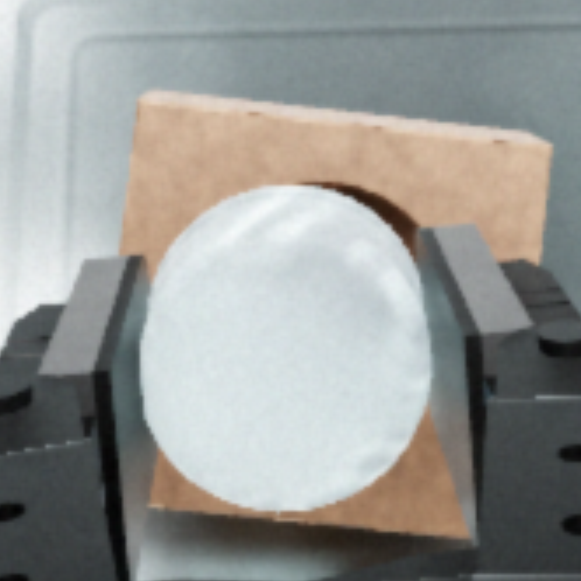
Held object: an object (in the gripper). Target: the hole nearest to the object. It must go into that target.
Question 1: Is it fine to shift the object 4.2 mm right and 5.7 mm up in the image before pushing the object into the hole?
No. That move goes the wrong way. Tilt the object's rear end 8° up in the image, pivoting on its leading end. Move the object 4.2 mm right and 5.7 mm down in the image. Then push it straight in.
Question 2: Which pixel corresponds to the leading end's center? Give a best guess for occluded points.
[286, 317]
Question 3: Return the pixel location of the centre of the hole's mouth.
[317, 318]
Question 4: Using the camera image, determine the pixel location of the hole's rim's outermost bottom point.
[317, 458]
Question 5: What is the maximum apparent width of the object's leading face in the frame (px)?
278
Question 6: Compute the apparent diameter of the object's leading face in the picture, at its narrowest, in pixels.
264
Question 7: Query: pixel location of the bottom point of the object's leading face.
[285, 450]
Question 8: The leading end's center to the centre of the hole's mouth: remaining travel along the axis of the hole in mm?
Unclear when looking along the axis: probably 15 to 35 mm. A side view would help.
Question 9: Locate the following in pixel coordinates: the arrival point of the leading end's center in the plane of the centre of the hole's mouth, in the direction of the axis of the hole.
[286, 276]
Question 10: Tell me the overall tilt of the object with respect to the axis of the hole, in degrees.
8
